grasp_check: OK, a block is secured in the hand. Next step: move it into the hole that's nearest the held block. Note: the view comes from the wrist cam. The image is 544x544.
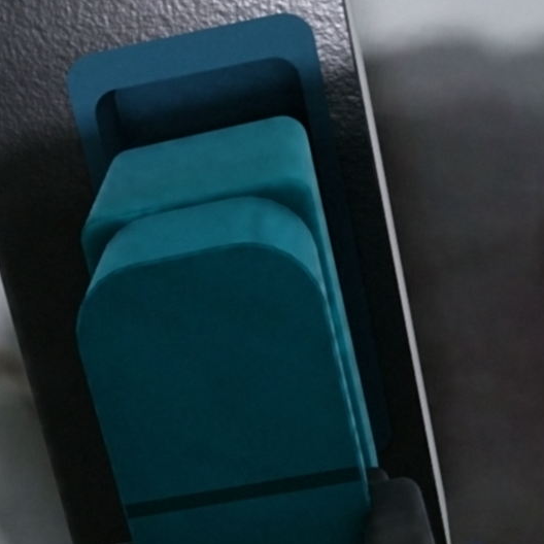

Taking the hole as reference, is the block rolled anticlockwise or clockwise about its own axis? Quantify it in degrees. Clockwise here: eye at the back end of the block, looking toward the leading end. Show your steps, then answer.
Across its leading end, its midline runs from (151, 334) to (342, 297)
Matched to the hole, that would run from (151, 332) to (342, 298)
So it's rolled about 1° anticlockwise
Answer: Anticlockwise, 1°
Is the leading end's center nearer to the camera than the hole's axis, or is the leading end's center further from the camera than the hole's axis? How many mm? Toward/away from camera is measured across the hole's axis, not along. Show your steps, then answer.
Leading end at (245, 315), hole at (231, 260)
Gap along the axis ≈ 12.0 mm
Pushed straight in, it lands at (252, 291)
Its miss has a component of 22.6 px further from the camera
Scale that way ≈ 5.28 px/mm
Offset = 22.6 / 5.28 = 4.3 mm
Answer: Further, 4.3 mm
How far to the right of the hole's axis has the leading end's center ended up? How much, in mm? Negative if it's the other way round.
+5.3
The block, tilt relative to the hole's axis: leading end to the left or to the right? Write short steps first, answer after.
Leading end at (245, 315)
50 mm back along its center line: (241, 465)
If it were straight, that would be at (203, 462)
The difference has a component of 37.3 px to the right
At about 8.11 px/mm, that's 37.3 / 8.11 = 4.6 mm
Its back end leans asin(4.6 / 50) = 5° that way, so its leading end points to the left
Answer: Left
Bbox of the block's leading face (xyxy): [104, 110, 379, 499]
